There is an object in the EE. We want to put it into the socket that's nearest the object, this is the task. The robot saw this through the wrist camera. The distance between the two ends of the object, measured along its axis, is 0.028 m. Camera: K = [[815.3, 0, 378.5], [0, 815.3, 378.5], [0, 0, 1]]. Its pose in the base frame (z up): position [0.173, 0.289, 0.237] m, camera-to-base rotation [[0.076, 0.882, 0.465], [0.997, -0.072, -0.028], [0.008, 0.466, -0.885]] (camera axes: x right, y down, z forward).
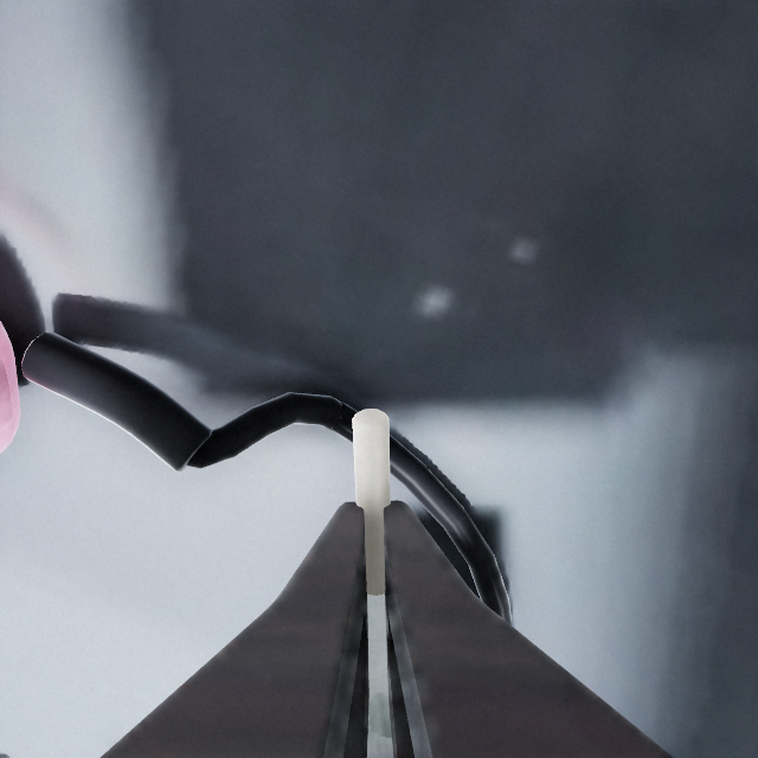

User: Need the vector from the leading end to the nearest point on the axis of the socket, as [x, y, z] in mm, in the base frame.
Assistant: [0.0, 0.7, -0.3]
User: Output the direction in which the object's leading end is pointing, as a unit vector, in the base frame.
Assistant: [1.00, -0.05, 0.00]
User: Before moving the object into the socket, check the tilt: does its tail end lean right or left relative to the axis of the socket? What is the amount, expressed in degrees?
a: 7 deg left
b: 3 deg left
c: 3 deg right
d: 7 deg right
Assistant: c
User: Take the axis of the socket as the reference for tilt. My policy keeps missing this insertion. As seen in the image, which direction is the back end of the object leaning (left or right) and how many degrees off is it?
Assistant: Right, 3 degrees
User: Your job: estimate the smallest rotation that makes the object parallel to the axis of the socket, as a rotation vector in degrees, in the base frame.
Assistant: [0, 0, 3]
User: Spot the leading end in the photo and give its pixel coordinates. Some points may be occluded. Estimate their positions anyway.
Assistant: x=376, y=586
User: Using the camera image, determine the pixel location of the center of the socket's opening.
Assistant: x=393, y=712
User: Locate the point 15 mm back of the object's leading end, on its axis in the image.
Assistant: x=373, y=500
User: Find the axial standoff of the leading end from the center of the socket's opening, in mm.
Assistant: 26.2
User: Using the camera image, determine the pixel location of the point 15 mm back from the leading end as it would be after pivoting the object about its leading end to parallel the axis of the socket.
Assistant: x=367, y=500
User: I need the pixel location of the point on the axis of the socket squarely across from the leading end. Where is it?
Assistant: x=380, y=584
